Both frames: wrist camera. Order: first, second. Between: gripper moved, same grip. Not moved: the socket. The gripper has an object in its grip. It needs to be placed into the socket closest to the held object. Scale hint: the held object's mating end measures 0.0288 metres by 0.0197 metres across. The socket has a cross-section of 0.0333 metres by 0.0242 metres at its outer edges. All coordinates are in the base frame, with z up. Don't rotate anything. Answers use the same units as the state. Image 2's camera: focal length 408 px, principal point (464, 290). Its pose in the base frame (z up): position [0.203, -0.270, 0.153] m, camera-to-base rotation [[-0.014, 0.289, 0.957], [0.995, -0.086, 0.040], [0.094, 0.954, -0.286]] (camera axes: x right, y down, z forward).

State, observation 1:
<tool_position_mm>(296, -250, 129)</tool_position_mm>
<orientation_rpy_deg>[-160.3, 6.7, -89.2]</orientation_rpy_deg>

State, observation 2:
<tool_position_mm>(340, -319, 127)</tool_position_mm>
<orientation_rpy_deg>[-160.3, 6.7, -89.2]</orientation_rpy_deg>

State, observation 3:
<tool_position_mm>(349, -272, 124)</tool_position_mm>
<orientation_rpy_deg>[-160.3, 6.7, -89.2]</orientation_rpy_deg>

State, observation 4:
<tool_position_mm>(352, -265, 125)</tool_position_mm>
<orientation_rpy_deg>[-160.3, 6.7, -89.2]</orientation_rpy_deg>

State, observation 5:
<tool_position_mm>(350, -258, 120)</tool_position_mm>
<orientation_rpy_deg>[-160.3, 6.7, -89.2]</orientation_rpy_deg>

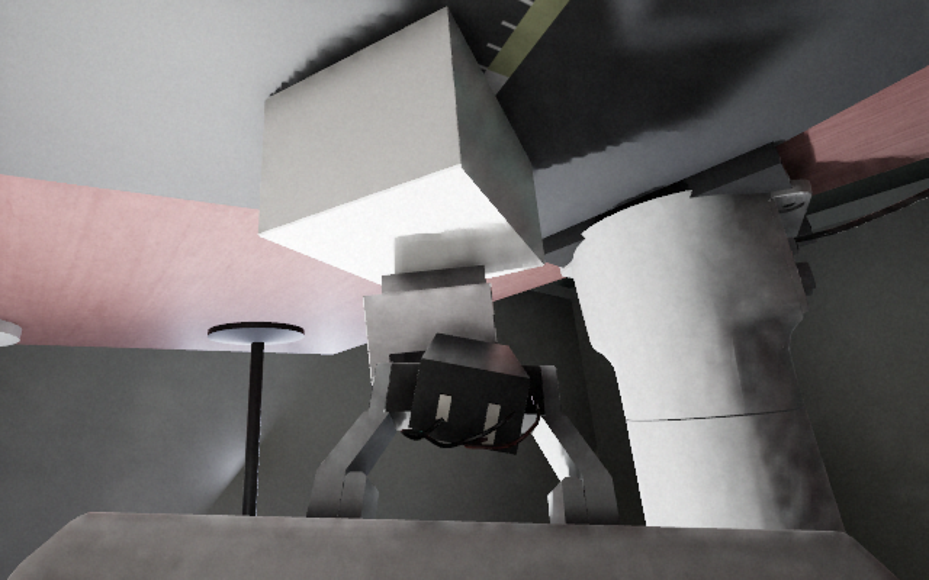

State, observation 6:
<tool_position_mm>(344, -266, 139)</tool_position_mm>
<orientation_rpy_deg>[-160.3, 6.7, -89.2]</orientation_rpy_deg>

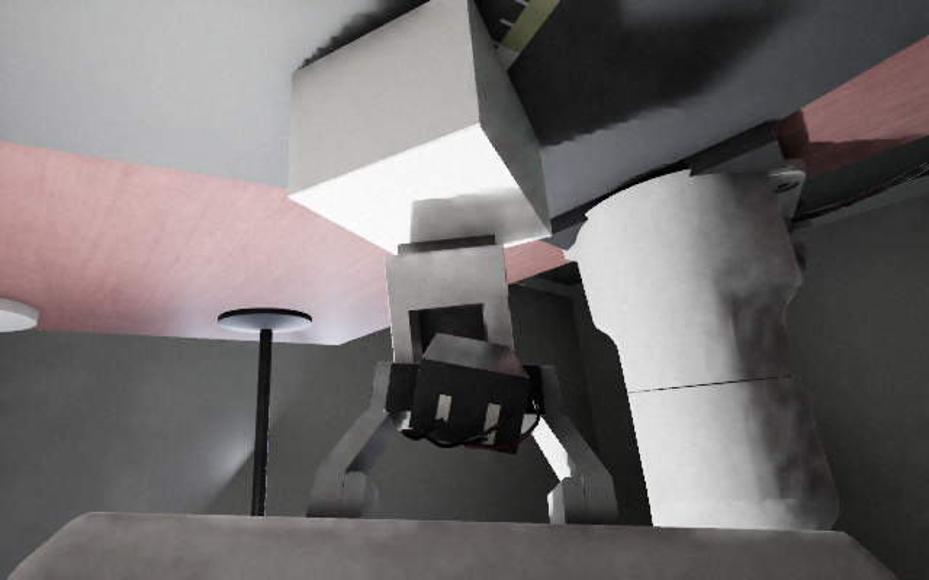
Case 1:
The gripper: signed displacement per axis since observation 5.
(-6, -8, 19)
